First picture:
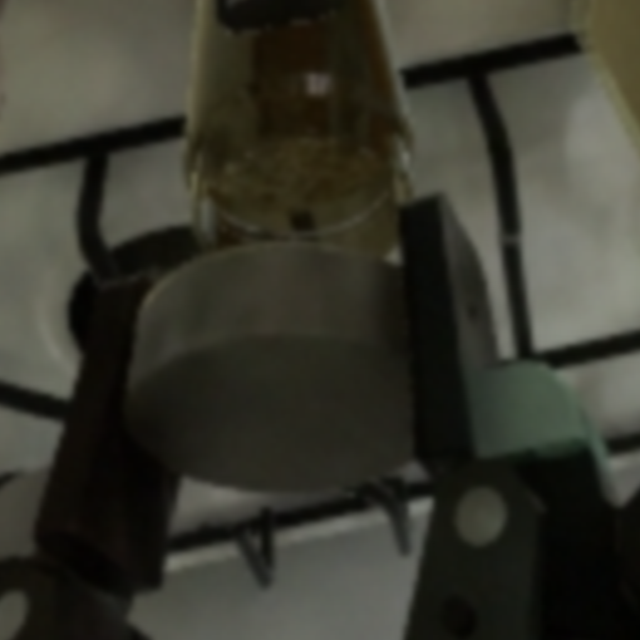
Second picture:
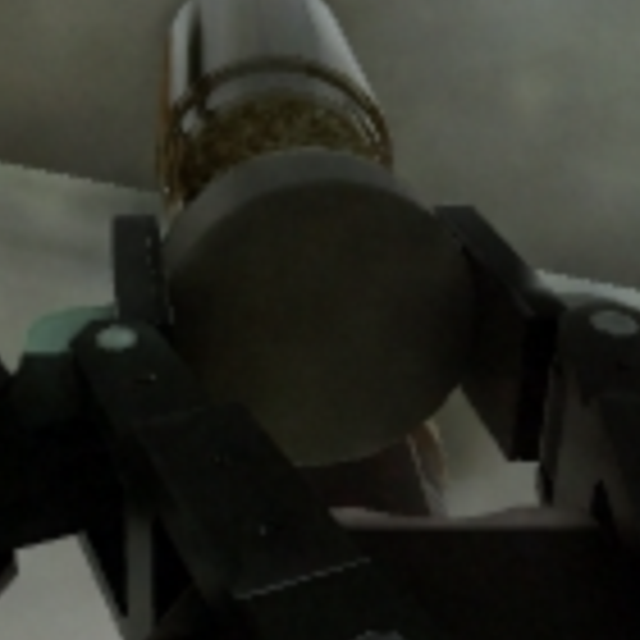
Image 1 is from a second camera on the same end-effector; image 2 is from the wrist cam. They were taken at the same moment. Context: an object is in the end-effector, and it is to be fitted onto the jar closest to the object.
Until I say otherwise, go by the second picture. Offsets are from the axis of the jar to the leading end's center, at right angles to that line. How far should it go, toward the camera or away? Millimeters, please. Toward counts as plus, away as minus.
+4.2 mm
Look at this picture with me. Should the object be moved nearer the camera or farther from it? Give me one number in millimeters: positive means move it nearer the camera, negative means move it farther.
+4.2 mm
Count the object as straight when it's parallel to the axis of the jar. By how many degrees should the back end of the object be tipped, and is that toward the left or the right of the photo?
7°, toward the left.
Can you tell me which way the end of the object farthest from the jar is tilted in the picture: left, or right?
Right
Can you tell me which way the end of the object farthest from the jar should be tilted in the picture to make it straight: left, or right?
Left
